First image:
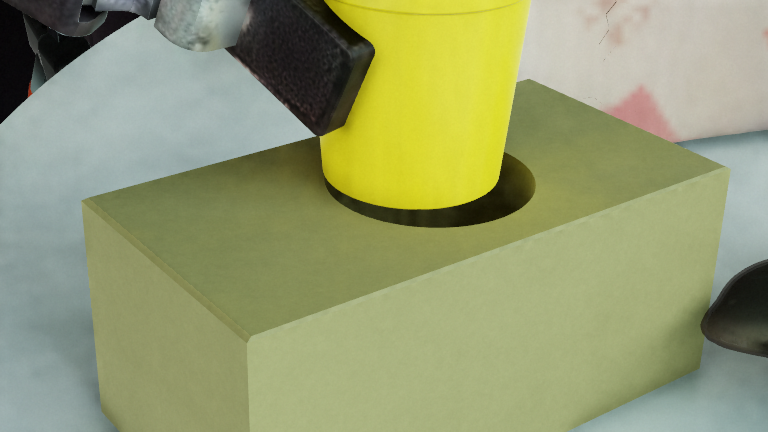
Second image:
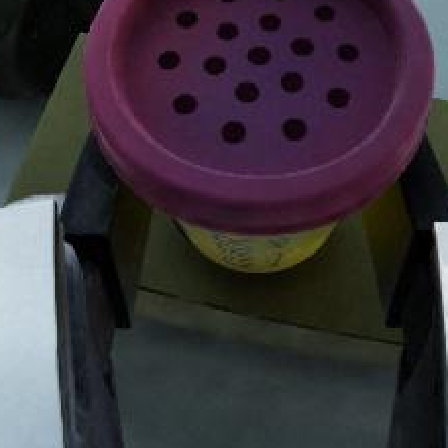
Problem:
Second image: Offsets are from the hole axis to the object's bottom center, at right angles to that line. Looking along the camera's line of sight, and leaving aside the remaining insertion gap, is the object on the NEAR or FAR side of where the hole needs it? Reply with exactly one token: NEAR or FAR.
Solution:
NEAR

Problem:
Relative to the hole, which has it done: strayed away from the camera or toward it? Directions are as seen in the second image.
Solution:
toward
